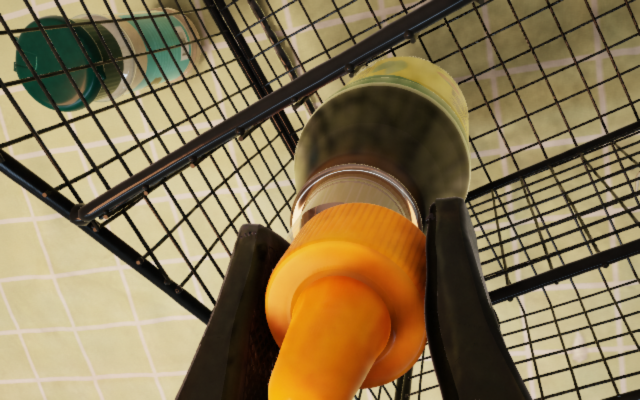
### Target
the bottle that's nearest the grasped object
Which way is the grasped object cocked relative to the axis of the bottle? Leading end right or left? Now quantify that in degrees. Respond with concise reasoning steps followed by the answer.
Leading end at (363, 274)
30 mm back along its center line: (325, 355)
If it were straight, that would be at (335, 358)
The difference has a component of 10.0 px left
At about 6.42 px/mm, that's 10.0 / 6.42 = 1.6 mm
Its rear end leans asin(1.6 / 30) = 3° that way, so its leading end points right
Answer: right, 3°
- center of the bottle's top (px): (352, 233)
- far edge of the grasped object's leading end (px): (339, 335)
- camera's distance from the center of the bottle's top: 14.1 cm
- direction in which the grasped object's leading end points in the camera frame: [0.27, -0.31, 0.91]
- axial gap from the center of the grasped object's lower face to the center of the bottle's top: 19.9 mm
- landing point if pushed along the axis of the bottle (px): (376, 237)
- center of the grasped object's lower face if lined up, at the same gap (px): (336, 269)
